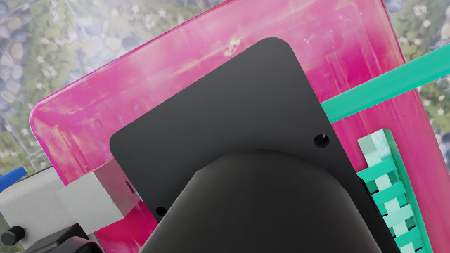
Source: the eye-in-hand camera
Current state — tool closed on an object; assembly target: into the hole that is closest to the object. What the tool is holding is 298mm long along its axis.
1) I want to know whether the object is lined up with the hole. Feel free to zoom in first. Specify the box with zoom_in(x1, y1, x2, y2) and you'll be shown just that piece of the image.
zoom_in(80, 140, 180, 240)
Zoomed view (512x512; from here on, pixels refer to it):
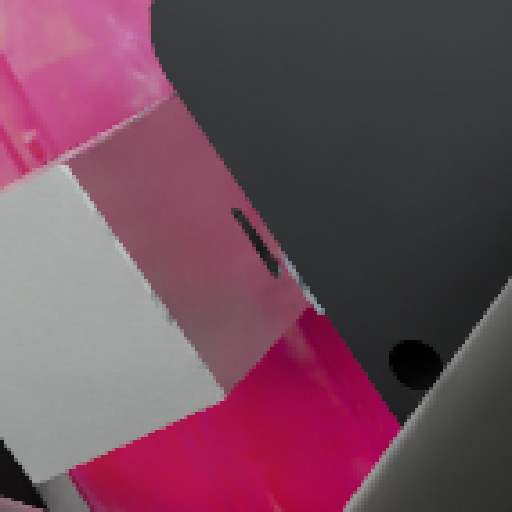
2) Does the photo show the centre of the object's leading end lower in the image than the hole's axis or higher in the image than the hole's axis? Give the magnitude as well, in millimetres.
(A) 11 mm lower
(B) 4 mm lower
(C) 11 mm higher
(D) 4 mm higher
A
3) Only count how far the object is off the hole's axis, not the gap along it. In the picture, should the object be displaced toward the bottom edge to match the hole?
No
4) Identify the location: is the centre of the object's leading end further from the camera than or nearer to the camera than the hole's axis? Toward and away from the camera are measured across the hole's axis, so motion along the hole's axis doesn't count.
Nearer
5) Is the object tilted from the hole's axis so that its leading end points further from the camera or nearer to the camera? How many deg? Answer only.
Further, 10°
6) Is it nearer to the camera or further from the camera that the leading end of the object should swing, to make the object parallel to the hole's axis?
Nearer
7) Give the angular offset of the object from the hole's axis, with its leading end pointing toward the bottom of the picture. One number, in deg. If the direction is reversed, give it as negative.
-1
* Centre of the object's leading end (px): (297, 283)
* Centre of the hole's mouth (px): (256, 241)
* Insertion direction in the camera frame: [-0.86, 0.44, 0.25]
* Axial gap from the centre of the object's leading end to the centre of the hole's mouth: 7 mm
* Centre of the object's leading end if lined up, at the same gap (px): (282, 228)
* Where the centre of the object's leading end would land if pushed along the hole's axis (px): (270, 296)
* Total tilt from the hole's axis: 10°
